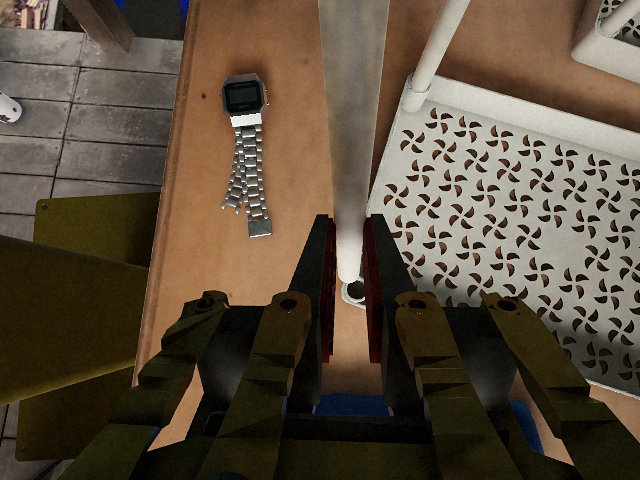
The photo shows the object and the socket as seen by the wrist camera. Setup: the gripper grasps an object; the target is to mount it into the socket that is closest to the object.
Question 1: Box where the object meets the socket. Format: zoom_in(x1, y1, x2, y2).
zoom_in(300, 220, 400, 320)
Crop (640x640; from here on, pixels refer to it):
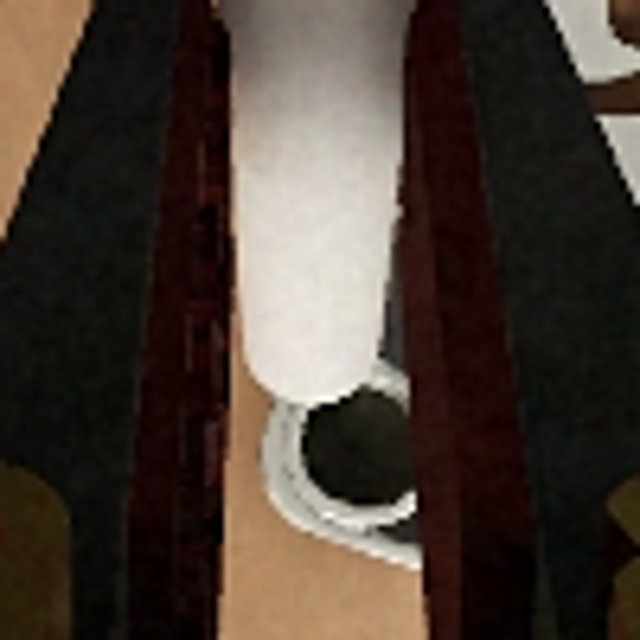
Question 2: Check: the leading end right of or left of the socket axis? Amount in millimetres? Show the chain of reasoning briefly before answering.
Leading end at (311, 339), socket at (364, 442)
Gap along the axis ≈ 20.8 mm
Pushed straight in, it lands at (295, 358)
Its miss has a component of 68.2 px left
Scale that way ≈ 10.26 px/mm
Offset = 68.2 / 10.26 = 6.6 mm
Answer: left, 6.6 mm
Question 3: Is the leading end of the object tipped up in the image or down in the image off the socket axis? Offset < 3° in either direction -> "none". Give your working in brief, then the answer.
Leading end at (311, 339)
50 mm back along its center line: (315, 126)
If it were straight, that would be at (366, 272)
The difference has a component of 149.0 px up in the image
At about 14.4 px/mm, that's 149.0 / 14.4 = 10.3 mm
Its tail end leans asin(10.3 / 50) = 12° that way, so its leading end points down in the image
Answer: down
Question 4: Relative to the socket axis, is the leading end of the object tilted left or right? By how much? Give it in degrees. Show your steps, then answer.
Leading end at (311, 339)
50 mm back along its center line: (315, 126)
If it were straight, that would be at (366, 272)
The difference has a component of 47.0 px left
At about 14.56 px/mm, that's 47.0 / 14.56 = 3.2 mm
Its tail end leans asin(3.2 / 50) = 4° that way, so its leading end points right
Answer: right, 4°
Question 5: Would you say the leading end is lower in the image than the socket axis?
no
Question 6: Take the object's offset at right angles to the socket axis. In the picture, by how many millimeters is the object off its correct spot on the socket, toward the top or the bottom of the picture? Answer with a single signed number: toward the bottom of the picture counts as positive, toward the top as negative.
-8.1 mm
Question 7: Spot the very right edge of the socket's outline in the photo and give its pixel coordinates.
(428, 442)
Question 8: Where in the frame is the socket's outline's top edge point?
(363, 377)
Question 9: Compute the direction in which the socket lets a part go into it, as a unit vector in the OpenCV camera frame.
[0.00, 0.18, 0.98]
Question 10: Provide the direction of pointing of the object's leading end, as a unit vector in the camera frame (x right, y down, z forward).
[0.07, 0.38, 0.92]
